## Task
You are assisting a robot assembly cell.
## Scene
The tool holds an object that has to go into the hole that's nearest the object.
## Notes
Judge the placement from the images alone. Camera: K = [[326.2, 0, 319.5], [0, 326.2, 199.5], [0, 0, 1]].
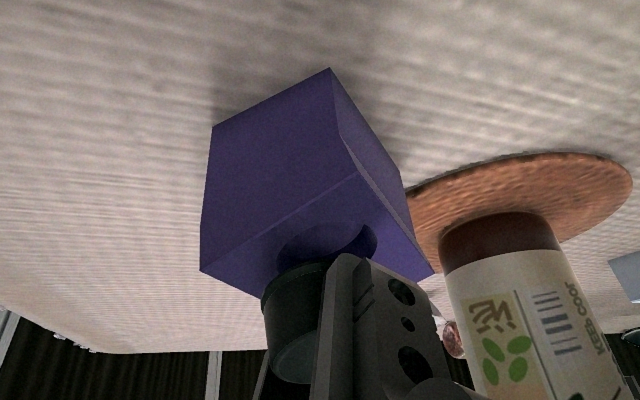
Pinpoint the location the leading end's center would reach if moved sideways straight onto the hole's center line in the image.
x=336, y=280

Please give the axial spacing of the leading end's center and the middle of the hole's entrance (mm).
8.4 mm

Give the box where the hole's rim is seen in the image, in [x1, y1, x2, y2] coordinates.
[275, 220, 377, 285]

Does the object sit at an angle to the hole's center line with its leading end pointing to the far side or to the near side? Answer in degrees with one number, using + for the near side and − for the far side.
-6

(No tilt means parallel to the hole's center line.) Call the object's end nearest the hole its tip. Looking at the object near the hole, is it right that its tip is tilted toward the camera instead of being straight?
No

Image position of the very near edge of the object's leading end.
x=302, y=262

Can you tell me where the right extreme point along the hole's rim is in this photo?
x=377, y=241

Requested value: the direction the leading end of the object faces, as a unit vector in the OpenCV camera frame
[-0.24, -0.62, 0.75]

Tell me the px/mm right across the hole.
3.4

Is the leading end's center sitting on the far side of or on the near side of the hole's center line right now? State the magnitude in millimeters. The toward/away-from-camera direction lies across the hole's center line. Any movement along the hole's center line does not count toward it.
far side, 3.9 mm

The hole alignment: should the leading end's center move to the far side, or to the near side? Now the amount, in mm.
near side, 3.9 mm

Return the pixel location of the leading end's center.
x=313, y=295

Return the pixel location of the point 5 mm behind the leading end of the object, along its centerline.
x=317, y=310

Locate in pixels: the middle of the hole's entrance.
x=328, y=256
